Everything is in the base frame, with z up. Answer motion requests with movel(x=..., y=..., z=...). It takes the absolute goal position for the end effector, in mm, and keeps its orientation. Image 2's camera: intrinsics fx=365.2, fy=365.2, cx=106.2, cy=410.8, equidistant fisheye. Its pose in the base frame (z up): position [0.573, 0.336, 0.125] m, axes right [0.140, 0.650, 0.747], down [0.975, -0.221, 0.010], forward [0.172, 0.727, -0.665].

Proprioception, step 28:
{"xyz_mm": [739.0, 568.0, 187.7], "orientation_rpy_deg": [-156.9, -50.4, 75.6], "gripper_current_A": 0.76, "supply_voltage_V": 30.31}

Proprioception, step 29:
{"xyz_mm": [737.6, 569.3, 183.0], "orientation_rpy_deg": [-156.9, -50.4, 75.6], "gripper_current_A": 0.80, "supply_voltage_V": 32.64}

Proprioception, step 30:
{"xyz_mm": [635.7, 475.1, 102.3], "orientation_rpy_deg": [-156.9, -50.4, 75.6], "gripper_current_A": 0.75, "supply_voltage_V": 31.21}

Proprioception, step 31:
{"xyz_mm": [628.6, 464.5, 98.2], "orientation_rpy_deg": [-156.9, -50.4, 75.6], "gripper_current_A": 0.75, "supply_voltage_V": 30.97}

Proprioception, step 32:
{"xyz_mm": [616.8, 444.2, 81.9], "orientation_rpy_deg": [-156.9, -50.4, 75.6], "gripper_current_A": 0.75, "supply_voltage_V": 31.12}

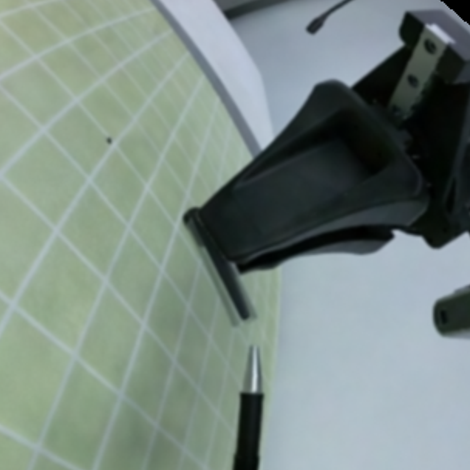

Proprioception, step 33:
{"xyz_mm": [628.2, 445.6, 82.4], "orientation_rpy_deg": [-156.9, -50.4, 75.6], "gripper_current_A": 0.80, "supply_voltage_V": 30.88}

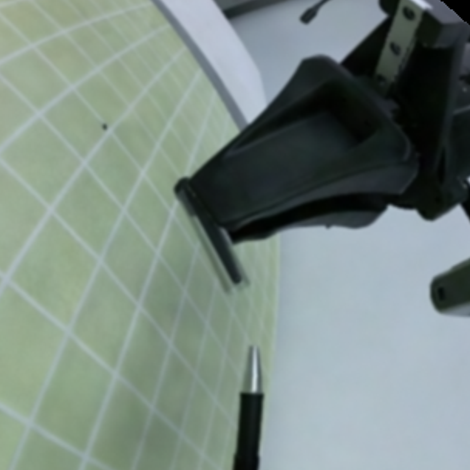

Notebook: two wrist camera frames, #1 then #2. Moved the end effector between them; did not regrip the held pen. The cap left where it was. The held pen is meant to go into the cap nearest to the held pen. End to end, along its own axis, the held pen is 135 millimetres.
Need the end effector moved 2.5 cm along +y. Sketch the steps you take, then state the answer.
Now at [628.2, 445.6, 82.4]
Move by [0.0, 25.0, 0.0]
x: 628.2 + 0.0 = 628.2
y: 445.6 + 25.0 = 470.6
z: 82.4 + 0.0 = 82.4
Answer: movel(x=628.2, y=470.6, z=82.4)
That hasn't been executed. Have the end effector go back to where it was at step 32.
movel(x=616.8, y=444.2, z=81.9)
